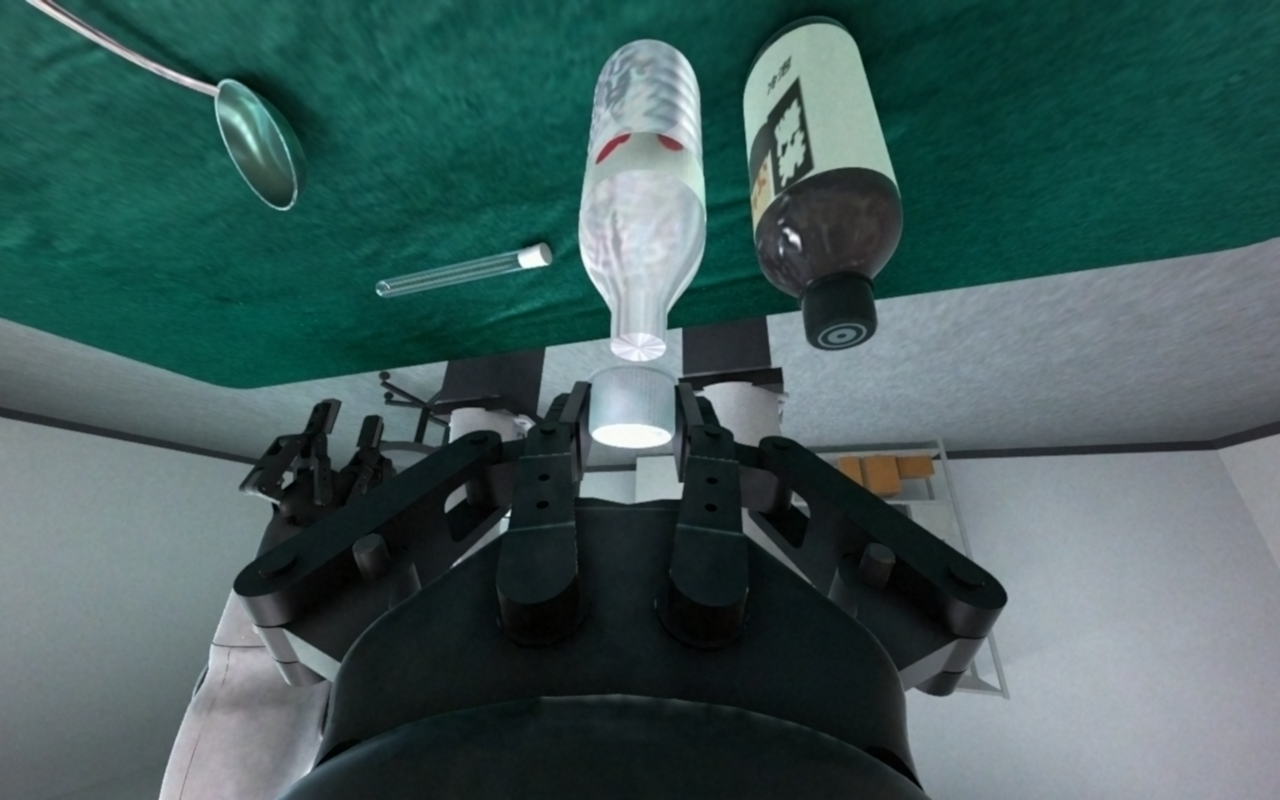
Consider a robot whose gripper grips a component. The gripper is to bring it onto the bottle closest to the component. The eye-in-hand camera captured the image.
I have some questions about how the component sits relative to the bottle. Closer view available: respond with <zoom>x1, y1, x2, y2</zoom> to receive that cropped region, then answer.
<zoom>470, 120, 800, 450</zoom>
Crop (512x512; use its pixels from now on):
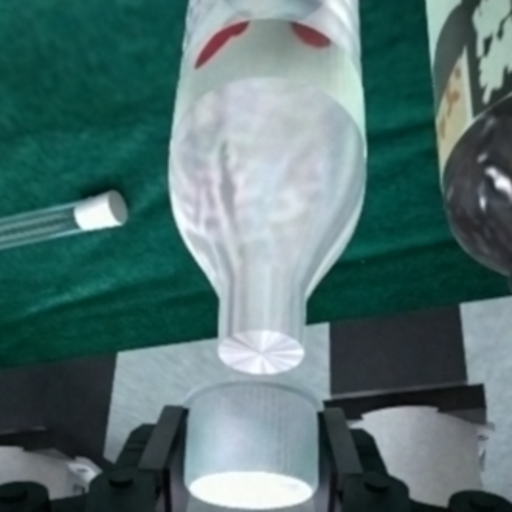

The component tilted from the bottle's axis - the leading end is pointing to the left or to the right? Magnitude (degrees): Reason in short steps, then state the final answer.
Leading end at [253, 407]
20 mm back along its center line: [251, 483]
If it were straight, that would be at [250, 483]
The difference has a component of 0.6 px to the right
At about 4.21 px/mm, that's 0.6 / 4.21 = 0.1 mm
Its rear end leans asin(0.1 / 20) = 0° that way
Answer: 0°

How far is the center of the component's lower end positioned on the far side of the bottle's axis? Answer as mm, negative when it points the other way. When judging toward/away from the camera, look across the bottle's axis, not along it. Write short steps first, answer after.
Leading end at [253, 407], bottle at [260, 354]
Gap along the axis ≈ 28.6 mm
Pushed straight on, it lands at [257, 309]
Its miss has a component of 43.9 px nearer to the camera
Scale that way ≈ 1.84 px/mm
Offset = 43.9 / 1.84 = 23.9 mm
Answer: -23.9

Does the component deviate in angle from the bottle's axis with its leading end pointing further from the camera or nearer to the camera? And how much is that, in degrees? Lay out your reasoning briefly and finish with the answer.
If it were straight, the component would be seen about 66° from end-on
It's seen about 65° from end-on
Its rear end leans 66 - 65 = 1° nearer to the camera, so its leading end points further from the camera
Answer: Further, 1°

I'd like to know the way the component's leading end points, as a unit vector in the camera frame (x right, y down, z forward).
[0.02, -0.92, 0.38]
